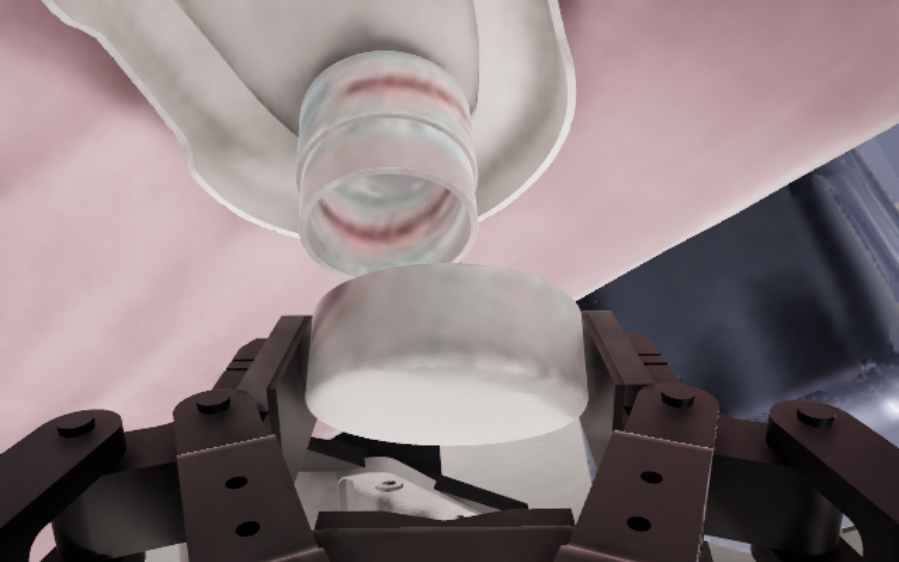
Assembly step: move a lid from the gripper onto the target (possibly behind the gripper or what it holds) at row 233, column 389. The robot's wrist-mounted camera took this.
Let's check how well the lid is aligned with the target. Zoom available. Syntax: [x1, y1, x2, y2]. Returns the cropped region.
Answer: [110, 0, 600, 490]
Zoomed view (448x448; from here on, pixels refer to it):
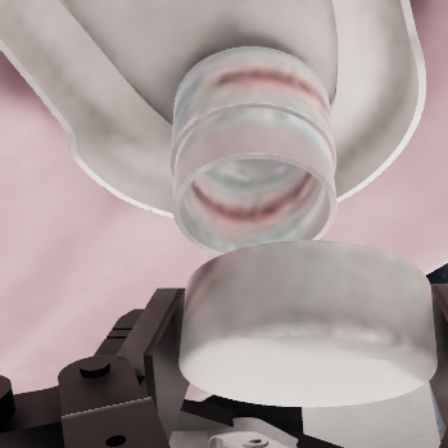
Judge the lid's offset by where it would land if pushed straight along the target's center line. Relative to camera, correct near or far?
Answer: Far
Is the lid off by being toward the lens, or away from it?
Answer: Toward the lens, 12.9 mm.
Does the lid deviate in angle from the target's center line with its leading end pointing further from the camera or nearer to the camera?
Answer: Nearer
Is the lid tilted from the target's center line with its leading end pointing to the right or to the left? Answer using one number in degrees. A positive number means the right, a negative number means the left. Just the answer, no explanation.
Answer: 4
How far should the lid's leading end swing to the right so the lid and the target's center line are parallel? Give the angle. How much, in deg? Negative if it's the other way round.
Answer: -4
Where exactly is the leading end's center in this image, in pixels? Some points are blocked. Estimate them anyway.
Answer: (308, 296)
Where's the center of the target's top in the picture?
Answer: (255, 213)
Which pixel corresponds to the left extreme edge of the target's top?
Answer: (172, 217)
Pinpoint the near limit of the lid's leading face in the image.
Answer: (308, 238)
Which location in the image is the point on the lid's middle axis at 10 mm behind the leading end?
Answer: (308, 337)
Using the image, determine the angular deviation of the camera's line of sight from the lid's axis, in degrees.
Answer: 67
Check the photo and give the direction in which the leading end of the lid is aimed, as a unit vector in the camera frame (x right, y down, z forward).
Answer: [0.00, -0.89, 0.45]
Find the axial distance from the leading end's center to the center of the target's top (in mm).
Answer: 36.7
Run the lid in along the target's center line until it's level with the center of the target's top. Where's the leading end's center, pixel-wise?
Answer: (298, 178)
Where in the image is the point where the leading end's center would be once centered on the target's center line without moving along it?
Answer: (259, 327)
